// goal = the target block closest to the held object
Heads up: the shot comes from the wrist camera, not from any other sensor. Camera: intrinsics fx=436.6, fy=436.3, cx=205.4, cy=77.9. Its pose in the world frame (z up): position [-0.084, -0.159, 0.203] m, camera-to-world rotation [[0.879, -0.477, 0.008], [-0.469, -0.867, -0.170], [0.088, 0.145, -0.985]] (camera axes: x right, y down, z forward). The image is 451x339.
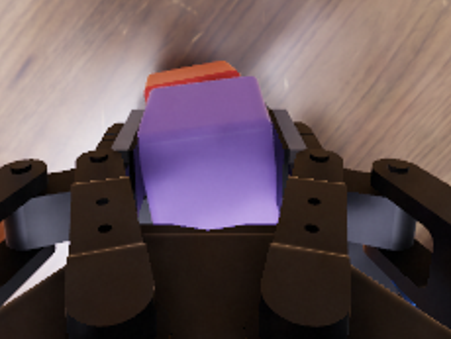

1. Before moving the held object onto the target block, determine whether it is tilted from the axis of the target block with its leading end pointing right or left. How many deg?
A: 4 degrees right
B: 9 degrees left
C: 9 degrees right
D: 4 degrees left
C
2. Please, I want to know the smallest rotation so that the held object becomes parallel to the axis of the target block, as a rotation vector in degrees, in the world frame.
[-8, 10, 0]
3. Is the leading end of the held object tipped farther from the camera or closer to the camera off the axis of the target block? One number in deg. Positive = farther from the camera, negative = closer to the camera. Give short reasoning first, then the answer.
If it were straight, the held object would be seen about 16° from end-on
It's seen about 27° from end-on
Its back end leans 27 - 16 = 11° farther from the camera, so its leading end points closer to the camera
So: -11
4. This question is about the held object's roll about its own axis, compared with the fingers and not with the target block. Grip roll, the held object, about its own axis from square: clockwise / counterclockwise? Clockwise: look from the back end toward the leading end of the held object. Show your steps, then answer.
Across its leading end, its midline runs from (159, 134) to (261, 121)
Square in the fingers, that would run from (158, 128) to (261, 127)
So it's rolled about 8° counterclockwise
So: Counterclockwise
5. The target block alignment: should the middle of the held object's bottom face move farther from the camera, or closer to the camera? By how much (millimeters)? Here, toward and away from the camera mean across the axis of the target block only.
Farther, 1.0 mm
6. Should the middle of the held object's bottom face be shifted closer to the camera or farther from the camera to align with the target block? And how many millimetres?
Farther, 1.0 mm
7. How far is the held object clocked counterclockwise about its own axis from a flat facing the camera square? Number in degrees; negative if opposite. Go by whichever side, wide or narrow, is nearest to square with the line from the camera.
7
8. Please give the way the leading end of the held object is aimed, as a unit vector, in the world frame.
[0.18, 0.15, -0.97]
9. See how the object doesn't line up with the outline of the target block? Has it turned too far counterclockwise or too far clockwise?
clockwise
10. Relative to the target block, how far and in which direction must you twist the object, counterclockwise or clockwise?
Twist it 2° counterclockwise.
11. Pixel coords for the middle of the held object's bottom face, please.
(209, 127)
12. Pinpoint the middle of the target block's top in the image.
(200, 125)
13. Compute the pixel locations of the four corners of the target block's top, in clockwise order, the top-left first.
(143, 89), (238, 70), (254, 160), (163, 180)
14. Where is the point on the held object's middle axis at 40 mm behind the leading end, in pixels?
(211, 186)
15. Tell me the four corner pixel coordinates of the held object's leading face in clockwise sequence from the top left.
(150, 87), (256, 73), (265, 165), (167, 177)
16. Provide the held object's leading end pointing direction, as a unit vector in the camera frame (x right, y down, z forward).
[0.00, -0.35, 0.94]
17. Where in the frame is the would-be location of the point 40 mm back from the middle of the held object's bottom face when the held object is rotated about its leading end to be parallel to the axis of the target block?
(222, 161)
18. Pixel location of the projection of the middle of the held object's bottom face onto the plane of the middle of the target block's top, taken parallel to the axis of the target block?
(207, 121)
